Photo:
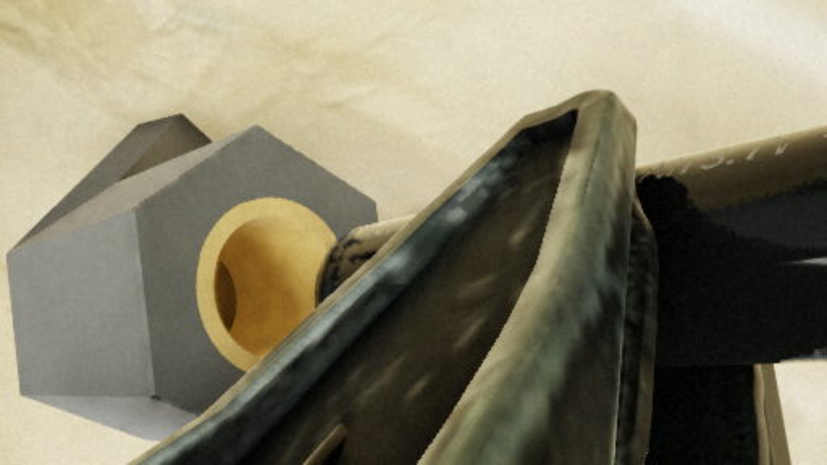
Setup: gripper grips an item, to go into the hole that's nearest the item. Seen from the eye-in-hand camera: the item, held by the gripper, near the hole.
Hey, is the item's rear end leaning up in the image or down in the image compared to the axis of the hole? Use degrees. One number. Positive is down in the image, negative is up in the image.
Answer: 0.5
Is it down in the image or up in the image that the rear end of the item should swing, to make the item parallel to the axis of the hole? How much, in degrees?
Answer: up, 0.5 degrees
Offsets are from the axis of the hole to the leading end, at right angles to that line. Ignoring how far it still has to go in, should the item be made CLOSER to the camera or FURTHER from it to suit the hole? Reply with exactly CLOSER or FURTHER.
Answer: CLOSER
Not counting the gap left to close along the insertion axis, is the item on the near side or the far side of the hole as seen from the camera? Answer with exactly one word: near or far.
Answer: far
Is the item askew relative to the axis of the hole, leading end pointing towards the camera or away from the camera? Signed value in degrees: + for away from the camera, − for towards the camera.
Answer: 0.7
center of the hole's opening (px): [278, 287]
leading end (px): [367, 299]
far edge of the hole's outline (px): [336, 279]
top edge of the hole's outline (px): [269, 214]
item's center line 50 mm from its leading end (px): [740, 259]
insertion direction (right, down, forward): [-0.67, 0.13, 0.73]
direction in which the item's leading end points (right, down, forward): [-0.66, 0.12, 0.74]
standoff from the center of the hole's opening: 15.7 mm
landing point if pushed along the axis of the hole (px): [296, 307]
